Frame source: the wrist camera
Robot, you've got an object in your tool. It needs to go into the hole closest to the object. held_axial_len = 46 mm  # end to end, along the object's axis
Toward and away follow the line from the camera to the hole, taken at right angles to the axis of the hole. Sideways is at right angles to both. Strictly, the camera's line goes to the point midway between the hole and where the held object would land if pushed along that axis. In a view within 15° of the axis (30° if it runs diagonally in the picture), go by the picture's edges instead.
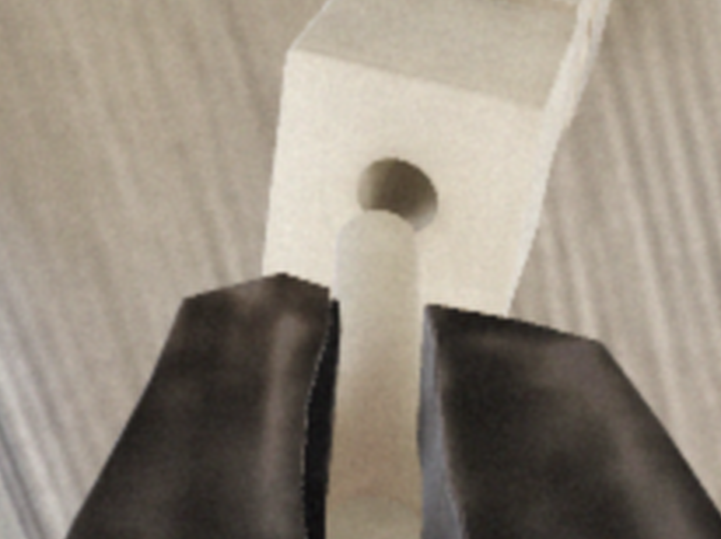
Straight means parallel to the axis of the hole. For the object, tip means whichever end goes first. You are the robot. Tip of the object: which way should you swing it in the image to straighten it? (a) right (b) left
a

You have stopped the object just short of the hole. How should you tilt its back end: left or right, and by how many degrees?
Left, 13.2°
